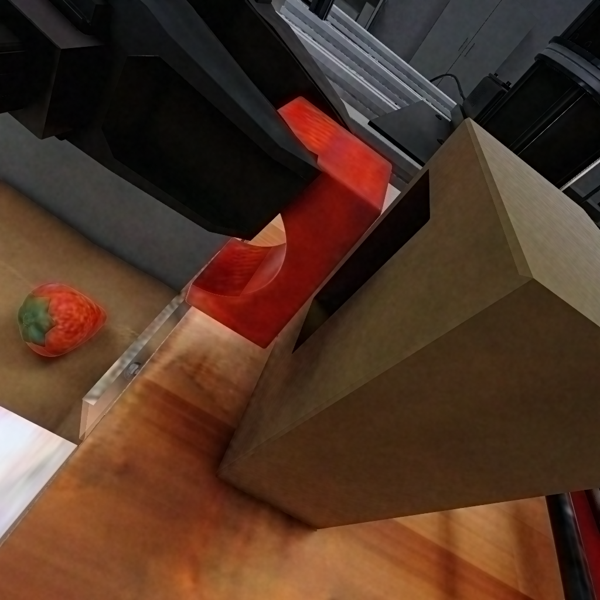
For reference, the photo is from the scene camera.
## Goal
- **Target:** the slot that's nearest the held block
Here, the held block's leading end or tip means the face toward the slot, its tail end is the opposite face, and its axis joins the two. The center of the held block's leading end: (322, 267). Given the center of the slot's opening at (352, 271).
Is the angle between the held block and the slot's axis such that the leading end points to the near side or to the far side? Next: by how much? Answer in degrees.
1° to the near side
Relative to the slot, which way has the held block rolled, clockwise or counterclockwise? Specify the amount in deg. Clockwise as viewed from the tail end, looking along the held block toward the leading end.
0°
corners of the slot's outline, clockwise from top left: (428, 168), (430, 219), (291, 354), (313, 297)
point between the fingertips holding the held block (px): (306, 185)
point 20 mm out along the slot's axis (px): (296, 234)
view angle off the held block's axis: 82°
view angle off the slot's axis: 76°
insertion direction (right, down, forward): [0.84, 0.53, 0.15]
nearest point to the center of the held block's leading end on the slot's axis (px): (329, 256)
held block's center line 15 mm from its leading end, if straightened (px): (279, 239)
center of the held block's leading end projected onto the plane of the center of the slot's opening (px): (345, 282)
